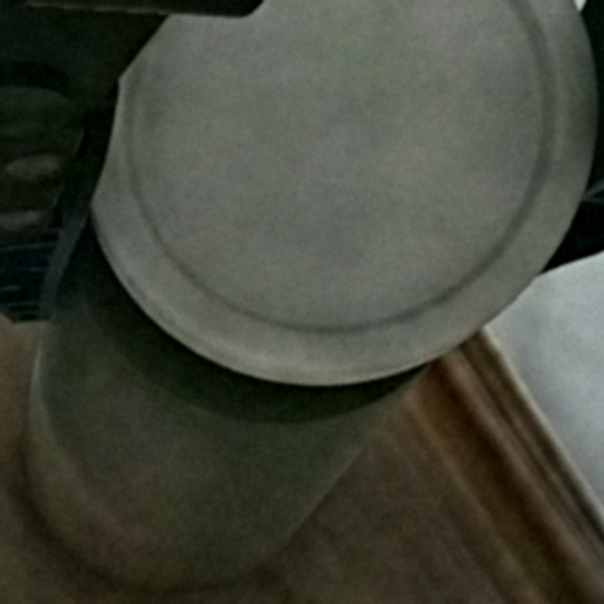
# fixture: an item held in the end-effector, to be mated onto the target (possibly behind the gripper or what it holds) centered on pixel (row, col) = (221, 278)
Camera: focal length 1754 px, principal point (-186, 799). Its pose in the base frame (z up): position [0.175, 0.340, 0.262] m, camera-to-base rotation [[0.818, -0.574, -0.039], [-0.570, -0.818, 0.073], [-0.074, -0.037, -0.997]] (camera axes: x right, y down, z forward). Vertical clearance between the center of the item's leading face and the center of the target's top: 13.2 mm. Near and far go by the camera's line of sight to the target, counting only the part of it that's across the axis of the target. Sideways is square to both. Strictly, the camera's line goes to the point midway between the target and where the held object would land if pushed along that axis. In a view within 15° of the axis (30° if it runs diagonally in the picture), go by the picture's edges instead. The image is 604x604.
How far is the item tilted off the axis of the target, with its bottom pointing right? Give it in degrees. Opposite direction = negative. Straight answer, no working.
-2
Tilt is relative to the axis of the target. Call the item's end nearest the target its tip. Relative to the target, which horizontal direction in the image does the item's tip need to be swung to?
Right
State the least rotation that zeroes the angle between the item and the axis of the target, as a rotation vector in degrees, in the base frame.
[-3, 2, 0]
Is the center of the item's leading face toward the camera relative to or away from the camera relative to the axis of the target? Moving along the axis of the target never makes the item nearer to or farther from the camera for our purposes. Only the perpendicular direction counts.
Away
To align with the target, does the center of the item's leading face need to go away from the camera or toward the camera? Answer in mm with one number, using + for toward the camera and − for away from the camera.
2.6
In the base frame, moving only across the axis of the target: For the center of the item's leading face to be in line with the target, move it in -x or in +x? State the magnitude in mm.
2.5 mm -x
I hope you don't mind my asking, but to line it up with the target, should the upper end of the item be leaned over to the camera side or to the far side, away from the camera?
Far side
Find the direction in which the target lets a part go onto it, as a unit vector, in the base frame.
[0.00, 0.00, -1.00]
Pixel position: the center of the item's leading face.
(325, 139)
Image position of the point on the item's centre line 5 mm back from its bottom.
(339, 118)
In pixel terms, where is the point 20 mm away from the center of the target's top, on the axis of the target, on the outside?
(325, 131)
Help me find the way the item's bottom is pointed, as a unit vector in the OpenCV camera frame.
[0.07, -0.02, 1.00]
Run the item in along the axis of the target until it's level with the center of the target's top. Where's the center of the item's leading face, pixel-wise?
(295, 198)
